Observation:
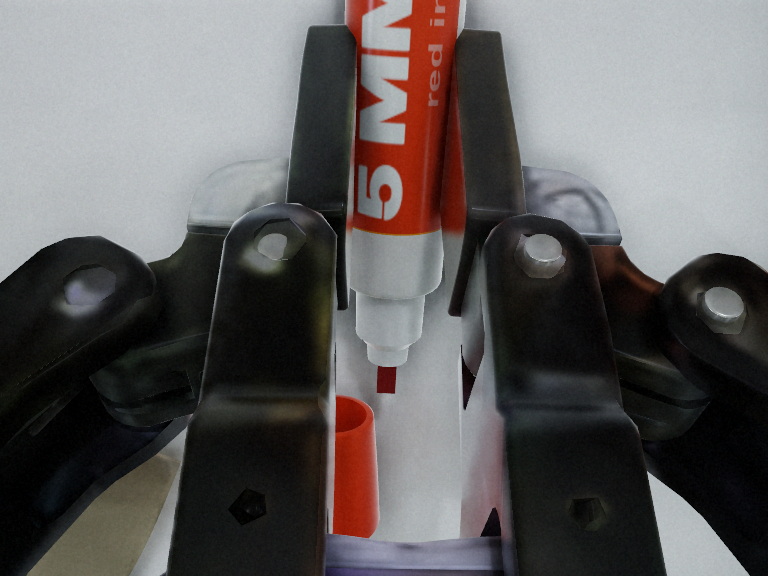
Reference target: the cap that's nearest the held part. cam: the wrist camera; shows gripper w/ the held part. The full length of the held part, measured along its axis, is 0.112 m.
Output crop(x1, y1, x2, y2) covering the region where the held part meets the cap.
crop(280, 220, 560, 500)
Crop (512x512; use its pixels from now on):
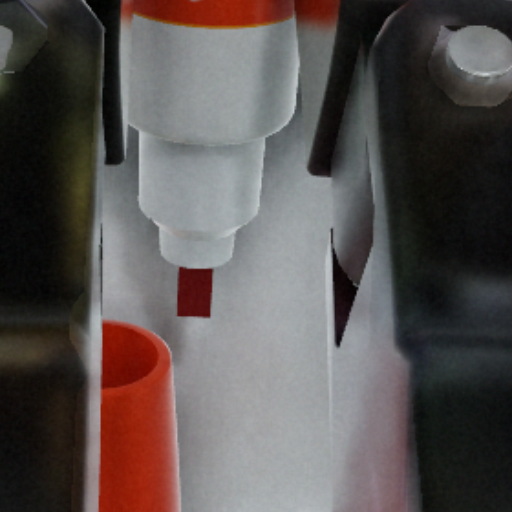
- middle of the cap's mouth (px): (97, 355)
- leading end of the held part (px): (193, 308)
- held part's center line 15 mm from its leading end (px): (200, 166)
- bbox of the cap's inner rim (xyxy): [36, 324, 157, 389]
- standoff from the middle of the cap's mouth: 7.0 mm
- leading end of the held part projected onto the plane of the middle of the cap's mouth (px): (190, 371)
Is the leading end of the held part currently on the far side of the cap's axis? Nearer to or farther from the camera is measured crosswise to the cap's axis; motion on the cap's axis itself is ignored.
no
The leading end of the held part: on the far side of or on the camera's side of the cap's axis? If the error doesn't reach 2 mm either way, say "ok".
camera's side
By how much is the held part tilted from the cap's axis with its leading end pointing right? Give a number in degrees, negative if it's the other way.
0
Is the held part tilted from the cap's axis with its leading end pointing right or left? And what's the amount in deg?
0°
